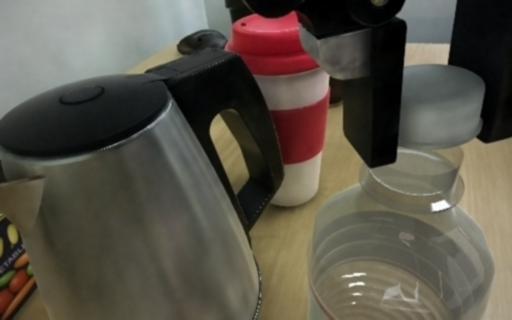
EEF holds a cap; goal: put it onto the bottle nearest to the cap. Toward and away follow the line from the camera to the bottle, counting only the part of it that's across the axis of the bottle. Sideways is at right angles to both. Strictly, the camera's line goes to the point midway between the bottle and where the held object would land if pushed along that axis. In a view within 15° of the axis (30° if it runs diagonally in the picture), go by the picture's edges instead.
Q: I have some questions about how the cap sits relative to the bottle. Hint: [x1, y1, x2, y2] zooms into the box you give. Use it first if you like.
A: [330, 60, 510, 240]
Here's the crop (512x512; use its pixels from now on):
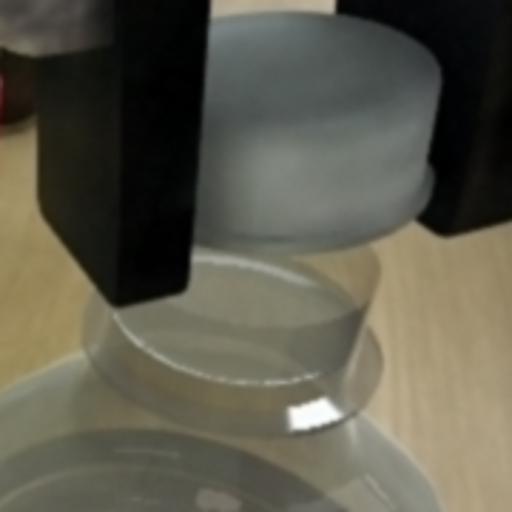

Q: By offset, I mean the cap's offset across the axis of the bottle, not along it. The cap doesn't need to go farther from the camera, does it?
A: No, it doesn't.

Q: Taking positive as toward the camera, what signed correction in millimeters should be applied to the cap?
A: +2.2 mm

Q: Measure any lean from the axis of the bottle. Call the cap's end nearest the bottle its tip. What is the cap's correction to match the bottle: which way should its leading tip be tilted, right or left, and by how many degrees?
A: Left, 4.4 degrees

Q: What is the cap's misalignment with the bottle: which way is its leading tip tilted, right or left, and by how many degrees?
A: Right, 4.4 degrees

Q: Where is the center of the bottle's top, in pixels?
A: [231, 307]

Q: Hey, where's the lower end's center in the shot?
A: [259, 175]

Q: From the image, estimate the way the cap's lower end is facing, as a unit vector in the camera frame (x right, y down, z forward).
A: [0.17, 0.81, 0.56]

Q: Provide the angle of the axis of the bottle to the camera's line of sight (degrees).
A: 54.0

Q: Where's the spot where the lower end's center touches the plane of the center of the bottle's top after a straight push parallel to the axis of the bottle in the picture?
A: [233, 295]

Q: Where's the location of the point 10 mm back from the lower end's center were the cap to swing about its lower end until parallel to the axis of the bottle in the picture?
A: [279, 83]

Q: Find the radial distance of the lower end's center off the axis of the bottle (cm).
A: 0.22
